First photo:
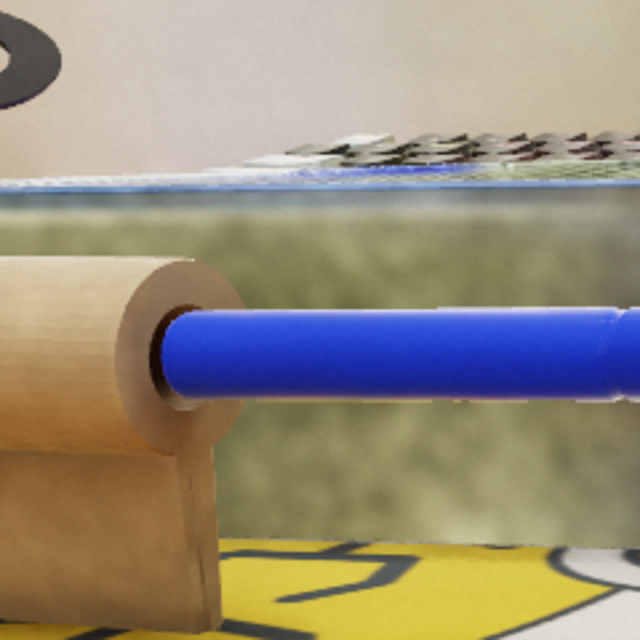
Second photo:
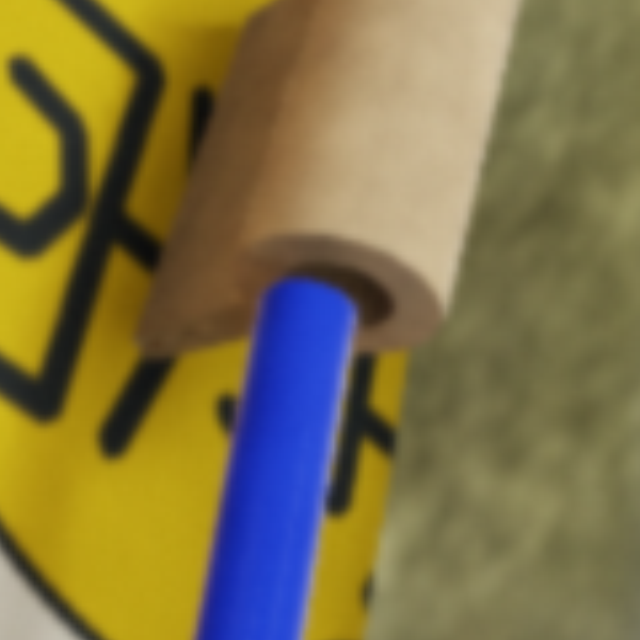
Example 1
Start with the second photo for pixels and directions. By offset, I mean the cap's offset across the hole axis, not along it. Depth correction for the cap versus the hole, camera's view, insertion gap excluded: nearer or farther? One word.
farther
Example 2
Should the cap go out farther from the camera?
Yes
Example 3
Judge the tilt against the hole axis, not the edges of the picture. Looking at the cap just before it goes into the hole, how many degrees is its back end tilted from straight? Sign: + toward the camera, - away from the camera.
-3°
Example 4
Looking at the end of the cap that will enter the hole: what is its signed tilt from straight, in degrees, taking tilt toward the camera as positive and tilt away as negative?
3°
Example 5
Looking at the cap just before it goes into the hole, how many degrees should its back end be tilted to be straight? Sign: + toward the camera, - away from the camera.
+3°
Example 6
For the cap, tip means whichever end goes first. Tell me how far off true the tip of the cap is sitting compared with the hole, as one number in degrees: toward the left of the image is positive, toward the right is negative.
5°
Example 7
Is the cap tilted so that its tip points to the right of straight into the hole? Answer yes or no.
no
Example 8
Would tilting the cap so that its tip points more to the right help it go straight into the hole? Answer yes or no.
yes
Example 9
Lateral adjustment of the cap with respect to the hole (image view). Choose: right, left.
Right
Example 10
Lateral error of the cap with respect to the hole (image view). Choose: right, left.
Left
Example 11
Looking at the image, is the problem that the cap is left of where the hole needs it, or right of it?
It's left of it.
